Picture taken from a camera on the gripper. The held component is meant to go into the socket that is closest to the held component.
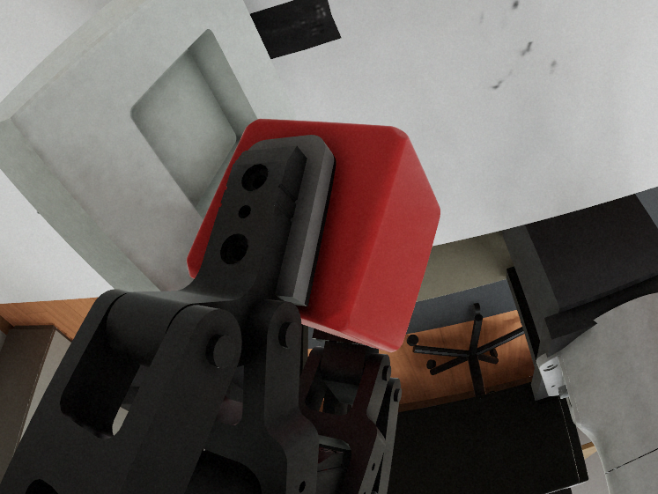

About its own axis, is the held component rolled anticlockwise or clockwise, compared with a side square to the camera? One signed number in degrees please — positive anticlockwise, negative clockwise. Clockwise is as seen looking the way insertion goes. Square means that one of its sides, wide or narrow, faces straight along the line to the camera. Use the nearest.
-15
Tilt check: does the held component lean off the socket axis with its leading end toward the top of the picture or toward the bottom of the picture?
Up
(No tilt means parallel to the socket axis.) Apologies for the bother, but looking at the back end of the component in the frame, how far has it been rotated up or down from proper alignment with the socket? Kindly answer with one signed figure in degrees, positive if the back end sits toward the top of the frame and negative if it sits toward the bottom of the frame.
-9°
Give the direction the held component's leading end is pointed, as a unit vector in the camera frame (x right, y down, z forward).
[-0.83, -0.11, 0.55]
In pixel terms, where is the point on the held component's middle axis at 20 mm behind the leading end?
(314, 236)
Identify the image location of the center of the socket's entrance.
(209, 125)
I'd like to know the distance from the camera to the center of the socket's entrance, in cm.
15.1 cm
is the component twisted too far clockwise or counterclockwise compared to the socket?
counterclockwise
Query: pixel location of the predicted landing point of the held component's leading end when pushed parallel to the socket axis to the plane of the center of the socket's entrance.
(203, 222)
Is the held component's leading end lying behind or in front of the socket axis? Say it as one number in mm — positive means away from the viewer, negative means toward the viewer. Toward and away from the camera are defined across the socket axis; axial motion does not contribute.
-7
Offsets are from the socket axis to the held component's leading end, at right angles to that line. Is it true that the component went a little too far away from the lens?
No
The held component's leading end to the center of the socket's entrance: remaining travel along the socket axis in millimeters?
23 mm
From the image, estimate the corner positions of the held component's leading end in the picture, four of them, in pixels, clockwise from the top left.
(248, 115), (317, 190), (270, 312), (177, 270)
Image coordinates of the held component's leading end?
(259, 223)
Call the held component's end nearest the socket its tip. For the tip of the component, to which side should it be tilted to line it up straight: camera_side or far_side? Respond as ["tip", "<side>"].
["tip", "camera_side"]
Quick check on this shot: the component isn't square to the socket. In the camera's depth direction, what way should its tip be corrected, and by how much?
Toward the camera, 6°
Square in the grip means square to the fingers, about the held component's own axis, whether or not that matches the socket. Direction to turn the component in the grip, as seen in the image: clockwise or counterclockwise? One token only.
clockwise
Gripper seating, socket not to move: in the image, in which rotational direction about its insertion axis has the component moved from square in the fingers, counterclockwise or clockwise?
Counterclockwise
